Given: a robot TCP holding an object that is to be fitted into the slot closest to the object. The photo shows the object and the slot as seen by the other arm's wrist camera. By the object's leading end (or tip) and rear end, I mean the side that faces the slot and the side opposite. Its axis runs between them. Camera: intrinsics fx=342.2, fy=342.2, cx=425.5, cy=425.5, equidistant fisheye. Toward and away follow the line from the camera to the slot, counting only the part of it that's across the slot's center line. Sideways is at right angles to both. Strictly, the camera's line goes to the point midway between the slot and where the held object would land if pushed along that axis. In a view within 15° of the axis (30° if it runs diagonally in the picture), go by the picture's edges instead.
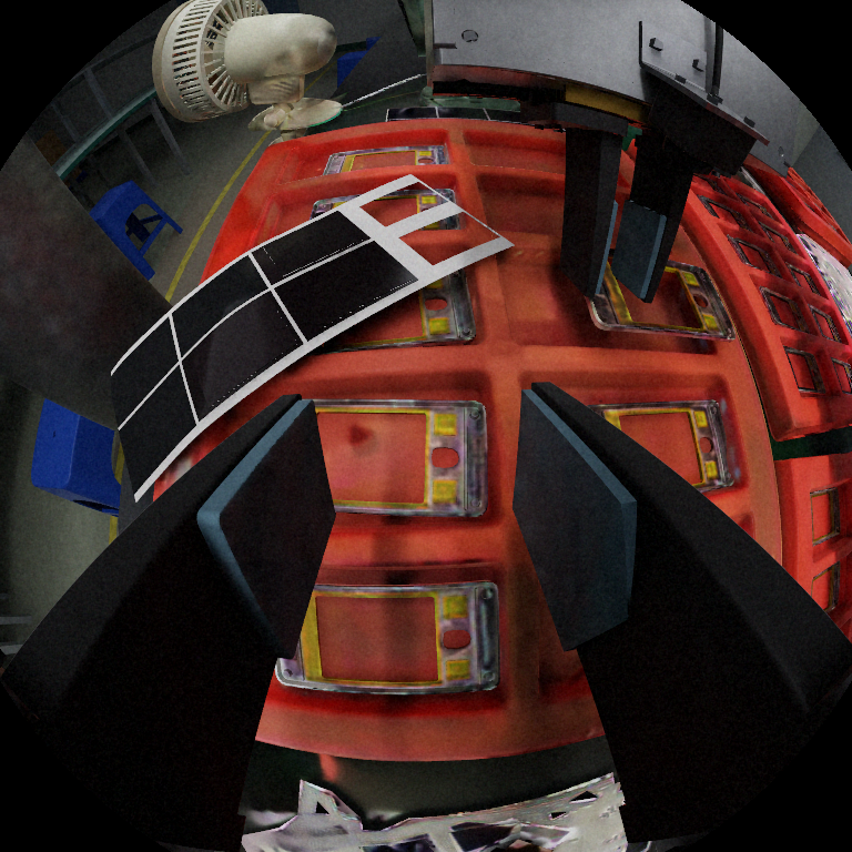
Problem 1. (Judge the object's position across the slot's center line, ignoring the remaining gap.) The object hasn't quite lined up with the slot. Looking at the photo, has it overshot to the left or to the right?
It has overshot to the right.

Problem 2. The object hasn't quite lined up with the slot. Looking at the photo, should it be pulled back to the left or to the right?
It should be pulled back to the left.
